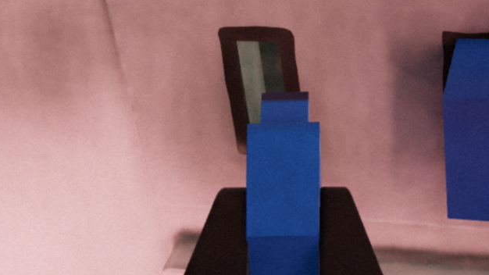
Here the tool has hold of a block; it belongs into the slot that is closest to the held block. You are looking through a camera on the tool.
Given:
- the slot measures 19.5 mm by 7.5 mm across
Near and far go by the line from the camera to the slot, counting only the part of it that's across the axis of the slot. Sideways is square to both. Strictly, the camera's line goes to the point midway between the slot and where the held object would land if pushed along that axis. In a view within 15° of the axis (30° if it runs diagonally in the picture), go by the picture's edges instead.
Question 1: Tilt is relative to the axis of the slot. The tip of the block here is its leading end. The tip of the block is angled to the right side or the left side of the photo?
It is angled to the left side.

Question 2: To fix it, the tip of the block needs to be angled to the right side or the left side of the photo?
It needs to be angled to the right side.

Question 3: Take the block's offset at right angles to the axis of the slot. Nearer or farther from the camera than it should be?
nearer

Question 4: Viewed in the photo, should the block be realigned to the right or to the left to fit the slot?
Left

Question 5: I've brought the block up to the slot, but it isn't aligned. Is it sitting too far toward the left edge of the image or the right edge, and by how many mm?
The right edge, 6.8 mm

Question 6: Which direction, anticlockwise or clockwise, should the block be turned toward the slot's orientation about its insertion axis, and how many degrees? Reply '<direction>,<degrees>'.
anticlockwise,4.2

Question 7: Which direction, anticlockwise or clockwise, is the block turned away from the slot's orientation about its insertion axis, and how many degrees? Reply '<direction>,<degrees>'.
clockwise,4.2
